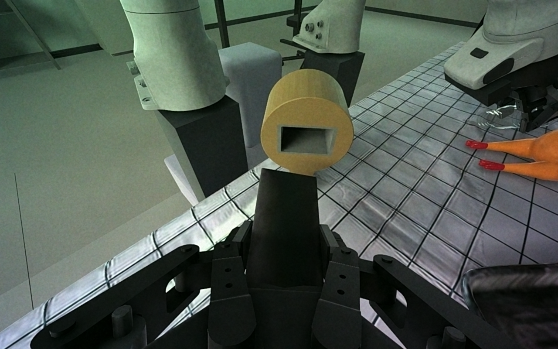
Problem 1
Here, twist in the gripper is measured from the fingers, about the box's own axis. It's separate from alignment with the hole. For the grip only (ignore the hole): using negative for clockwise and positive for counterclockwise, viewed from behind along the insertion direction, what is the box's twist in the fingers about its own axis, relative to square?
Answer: -10°
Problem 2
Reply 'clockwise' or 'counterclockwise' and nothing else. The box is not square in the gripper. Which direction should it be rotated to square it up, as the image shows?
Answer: counterclockwise
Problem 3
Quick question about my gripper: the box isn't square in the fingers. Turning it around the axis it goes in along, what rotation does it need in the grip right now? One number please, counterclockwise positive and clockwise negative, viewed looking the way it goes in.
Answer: 10°
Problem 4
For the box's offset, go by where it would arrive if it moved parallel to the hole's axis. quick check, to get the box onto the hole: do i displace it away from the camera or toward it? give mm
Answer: toward the camera, 14.0 mm
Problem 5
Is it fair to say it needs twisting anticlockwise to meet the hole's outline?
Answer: Yes
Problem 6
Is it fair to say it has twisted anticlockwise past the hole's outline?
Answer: No
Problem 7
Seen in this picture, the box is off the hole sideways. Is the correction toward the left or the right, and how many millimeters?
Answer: Toward the right, 17.6 mm
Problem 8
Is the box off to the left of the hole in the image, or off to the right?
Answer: It's off to the left.
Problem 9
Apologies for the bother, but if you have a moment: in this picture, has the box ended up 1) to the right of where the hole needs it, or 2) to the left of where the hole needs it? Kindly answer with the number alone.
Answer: 2
